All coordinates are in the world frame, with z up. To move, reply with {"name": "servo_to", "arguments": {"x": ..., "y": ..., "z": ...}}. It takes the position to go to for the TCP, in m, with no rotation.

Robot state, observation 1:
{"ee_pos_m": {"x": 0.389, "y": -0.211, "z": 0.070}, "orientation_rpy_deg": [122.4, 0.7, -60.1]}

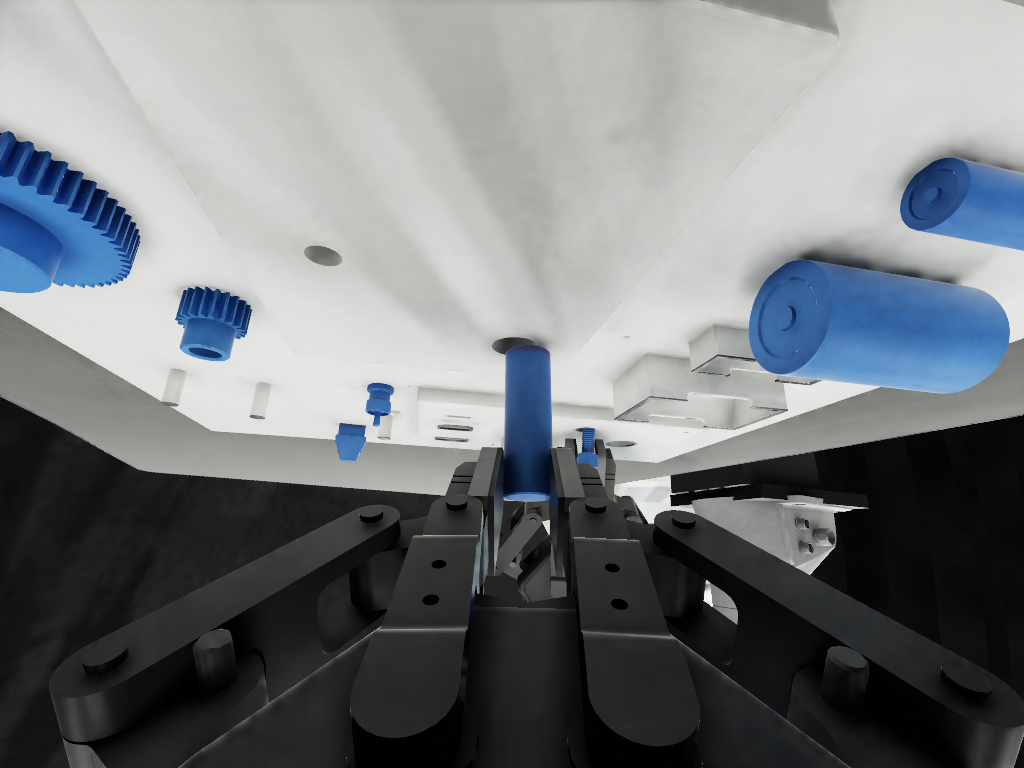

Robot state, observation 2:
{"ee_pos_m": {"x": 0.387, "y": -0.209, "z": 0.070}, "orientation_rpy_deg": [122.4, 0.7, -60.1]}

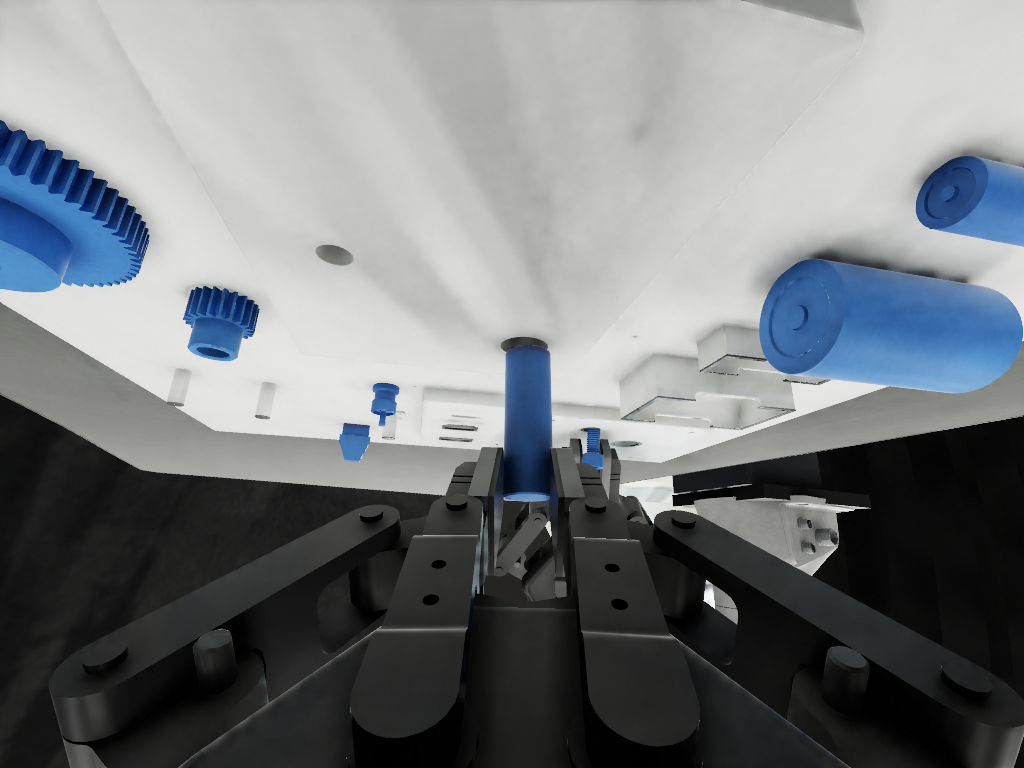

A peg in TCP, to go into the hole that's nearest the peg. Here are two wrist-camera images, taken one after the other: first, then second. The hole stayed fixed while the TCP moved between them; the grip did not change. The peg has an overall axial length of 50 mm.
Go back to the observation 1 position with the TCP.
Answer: {"name": "servo_to", "arguments": {"x": 0.389, "y": -0.211, "z": 0.070}}
